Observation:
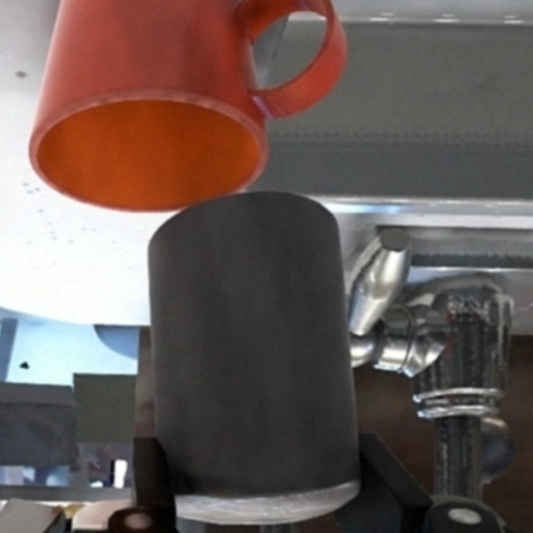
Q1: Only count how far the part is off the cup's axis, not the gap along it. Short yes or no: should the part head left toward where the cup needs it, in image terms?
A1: Yes
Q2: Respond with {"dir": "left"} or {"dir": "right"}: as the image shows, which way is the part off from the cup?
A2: {"dir": "right"}
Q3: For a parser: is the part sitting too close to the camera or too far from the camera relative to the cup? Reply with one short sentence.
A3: It is too close to the camera.
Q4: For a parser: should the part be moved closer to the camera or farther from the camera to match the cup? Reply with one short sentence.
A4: It should be moved farther from the camera.
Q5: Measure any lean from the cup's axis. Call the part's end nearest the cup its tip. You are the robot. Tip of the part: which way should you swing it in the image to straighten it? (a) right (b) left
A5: a
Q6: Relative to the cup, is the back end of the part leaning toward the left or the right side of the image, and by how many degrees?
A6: Toward the right side, 4 degrees
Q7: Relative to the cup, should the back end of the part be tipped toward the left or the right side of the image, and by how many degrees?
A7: Toward the left side, 4 degrees
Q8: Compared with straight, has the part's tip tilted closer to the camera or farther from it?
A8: Farther from the camera.
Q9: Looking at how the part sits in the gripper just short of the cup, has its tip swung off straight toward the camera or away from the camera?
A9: Its tip has swung 7° away from the camera.
